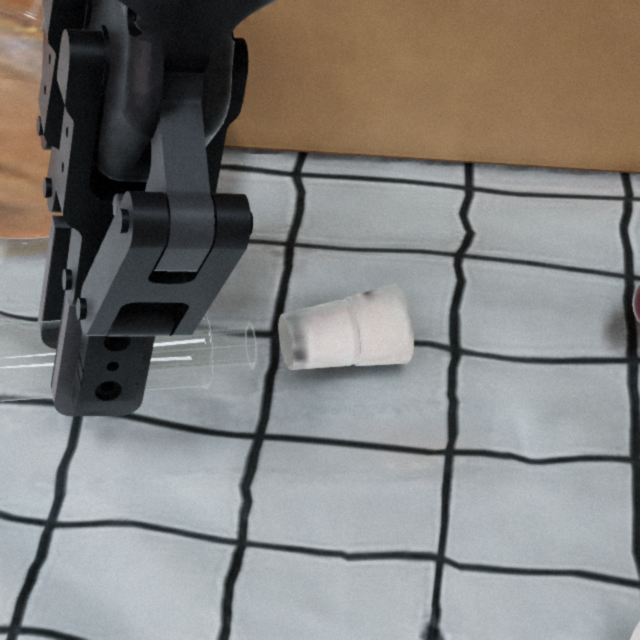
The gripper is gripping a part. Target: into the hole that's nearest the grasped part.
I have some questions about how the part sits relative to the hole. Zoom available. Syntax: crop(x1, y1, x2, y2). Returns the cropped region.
crop(110, 260, 320, 470)
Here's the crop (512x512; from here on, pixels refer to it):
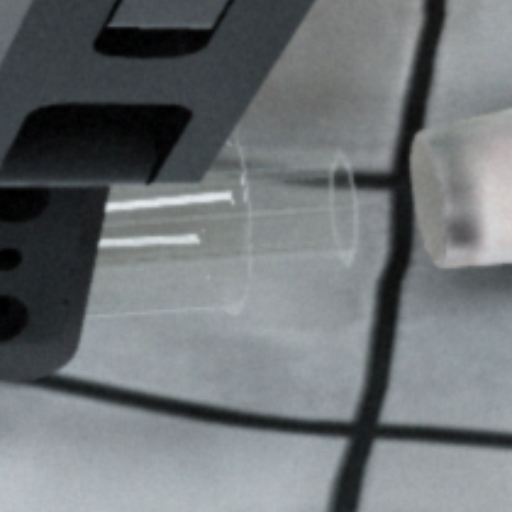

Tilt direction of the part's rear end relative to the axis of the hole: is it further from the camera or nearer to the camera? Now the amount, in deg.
1.8 degrees nearer

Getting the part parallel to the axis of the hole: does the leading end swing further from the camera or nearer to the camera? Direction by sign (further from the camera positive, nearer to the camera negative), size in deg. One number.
-1.8

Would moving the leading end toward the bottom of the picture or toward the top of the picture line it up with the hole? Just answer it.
Down

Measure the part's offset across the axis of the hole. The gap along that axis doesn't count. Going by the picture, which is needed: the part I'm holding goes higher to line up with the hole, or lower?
lower

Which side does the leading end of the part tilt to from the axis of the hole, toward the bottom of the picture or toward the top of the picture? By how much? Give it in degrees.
4.8 degrees down

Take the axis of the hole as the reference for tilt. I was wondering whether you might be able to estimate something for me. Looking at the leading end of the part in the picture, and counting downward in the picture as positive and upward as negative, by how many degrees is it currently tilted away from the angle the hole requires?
+4.8°

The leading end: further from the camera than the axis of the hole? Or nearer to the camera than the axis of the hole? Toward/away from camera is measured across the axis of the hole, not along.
Nearer

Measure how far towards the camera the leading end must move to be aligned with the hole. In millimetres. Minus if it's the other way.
-4.2

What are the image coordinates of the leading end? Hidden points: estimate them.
[343, 207]

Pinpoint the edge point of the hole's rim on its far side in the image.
[414, 202]

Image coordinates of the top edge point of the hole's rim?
[417, 138]

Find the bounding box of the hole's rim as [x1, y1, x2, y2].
[411, 138, 443, 260]

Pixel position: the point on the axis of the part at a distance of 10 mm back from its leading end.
[251, 214]

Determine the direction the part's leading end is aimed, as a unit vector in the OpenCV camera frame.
[0.96, -0.07, 0.26]

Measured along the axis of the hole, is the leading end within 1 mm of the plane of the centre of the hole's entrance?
No

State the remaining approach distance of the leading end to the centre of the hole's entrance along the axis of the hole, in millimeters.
10.0 mm

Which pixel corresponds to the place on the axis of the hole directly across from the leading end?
[336, 214]

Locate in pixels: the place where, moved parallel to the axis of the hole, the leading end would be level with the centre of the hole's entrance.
[435, 193]

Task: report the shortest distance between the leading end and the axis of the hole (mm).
4.3

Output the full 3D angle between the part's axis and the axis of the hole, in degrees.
5.2
